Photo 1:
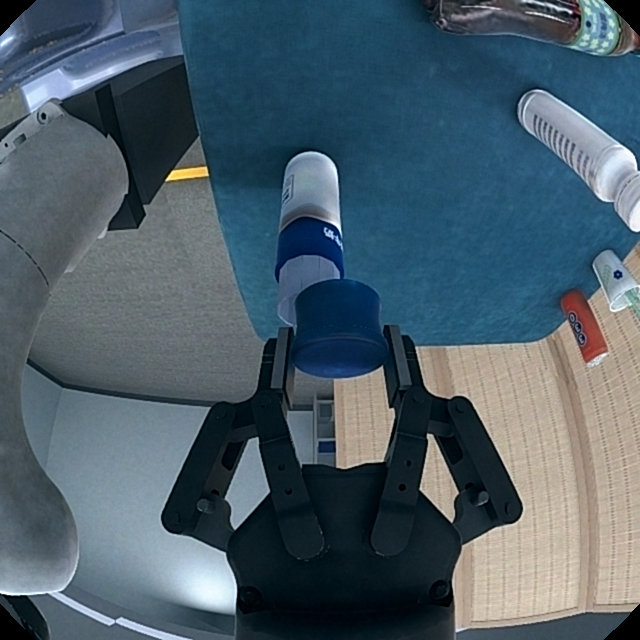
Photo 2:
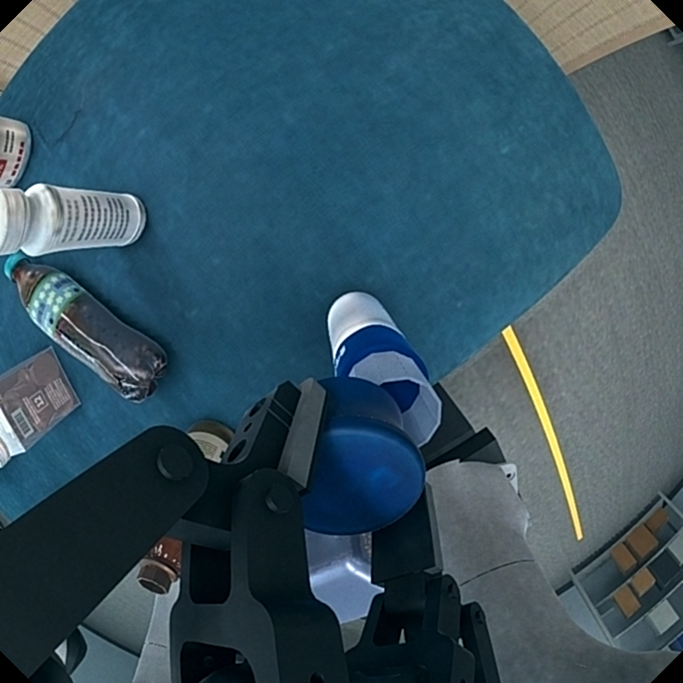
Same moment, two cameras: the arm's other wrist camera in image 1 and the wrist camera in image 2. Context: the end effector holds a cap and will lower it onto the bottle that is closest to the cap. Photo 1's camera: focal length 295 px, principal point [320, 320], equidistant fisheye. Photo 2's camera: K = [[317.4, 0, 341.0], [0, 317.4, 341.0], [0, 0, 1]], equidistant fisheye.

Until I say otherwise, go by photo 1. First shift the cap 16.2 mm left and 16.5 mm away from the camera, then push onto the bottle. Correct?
Yes. It's already straight, so go ahead.

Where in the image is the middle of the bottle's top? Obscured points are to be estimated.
[309, 311]

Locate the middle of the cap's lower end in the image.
[337, 307]

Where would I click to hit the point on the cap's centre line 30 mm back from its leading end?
[339, 357]

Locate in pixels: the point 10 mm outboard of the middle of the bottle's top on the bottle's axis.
[309, 325]

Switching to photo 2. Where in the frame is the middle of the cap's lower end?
[341, 431]

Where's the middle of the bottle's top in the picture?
[396, 419]

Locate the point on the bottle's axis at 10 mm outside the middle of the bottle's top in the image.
[401, 433]

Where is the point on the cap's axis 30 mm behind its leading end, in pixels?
[346, 487]

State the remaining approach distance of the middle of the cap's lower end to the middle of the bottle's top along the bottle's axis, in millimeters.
8.6 mm

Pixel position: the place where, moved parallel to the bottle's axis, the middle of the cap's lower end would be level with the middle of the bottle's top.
[340, 419]

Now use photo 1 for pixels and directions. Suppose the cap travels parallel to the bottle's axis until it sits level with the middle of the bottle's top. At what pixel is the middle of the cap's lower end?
[336, 294]
